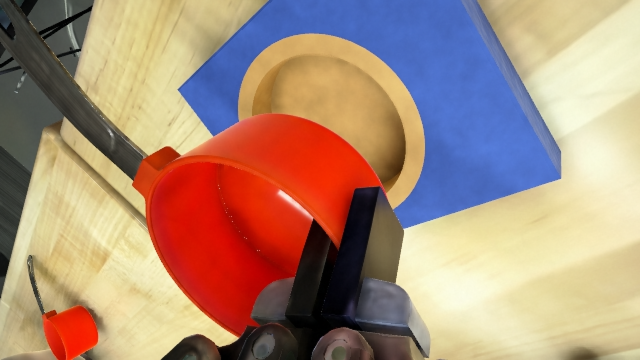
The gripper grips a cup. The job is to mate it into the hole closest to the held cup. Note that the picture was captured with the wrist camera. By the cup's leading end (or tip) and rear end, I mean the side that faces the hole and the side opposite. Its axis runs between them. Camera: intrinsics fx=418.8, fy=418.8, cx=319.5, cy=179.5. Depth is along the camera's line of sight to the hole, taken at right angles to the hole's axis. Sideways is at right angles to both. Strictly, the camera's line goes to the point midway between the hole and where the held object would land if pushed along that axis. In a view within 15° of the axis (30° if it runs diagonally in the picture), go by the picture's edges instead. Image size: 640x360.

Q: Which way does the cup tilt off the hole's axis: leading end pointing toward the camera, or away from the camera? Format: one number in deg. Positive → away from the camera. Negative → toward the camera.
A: +1
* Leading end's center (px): (298, 203)
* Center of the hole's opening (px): (323, 138)
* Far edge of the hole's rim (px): (283, 182)
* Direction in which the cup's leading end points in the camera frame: [0.43, -0.49, 0.76]
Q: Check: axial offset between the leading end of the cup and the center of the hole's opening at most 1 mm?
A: No
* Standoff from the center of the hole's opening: 0.0412 m
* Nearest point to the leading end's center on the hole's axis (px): (274, 187)
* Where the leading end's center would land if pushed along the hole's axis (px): (343, 151)
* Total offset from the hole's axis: 0.0105 m
